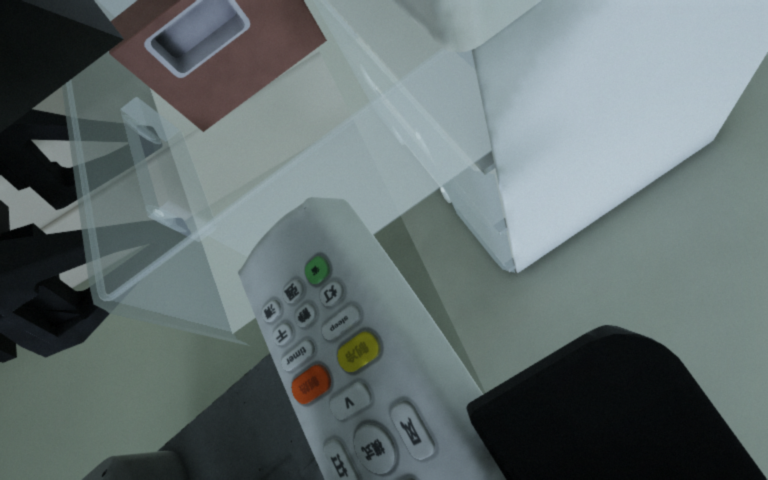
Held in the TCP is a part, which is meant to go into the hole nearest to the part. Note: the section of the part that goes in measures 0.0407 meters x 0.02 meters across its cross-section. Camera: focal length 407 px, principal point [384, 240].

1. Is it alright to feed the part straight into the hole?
Not yet. Tilt the part's back end 3° left and 14° toward the camera, pivoting on its leading end. Turn it 24° clockwise, as seen from its back end. Shift the part 0.9 mm right and 5.1 mm away from the camera. Then slide it straight in.
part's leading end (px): [288, 229]
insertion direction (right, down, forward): [-0.46, -0.74, 0.50]
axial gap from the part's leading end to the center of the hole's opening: 133.7 mm
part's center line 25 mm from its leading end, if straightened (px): [318, 294]
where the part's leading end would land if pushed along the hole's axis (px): [192, 24]
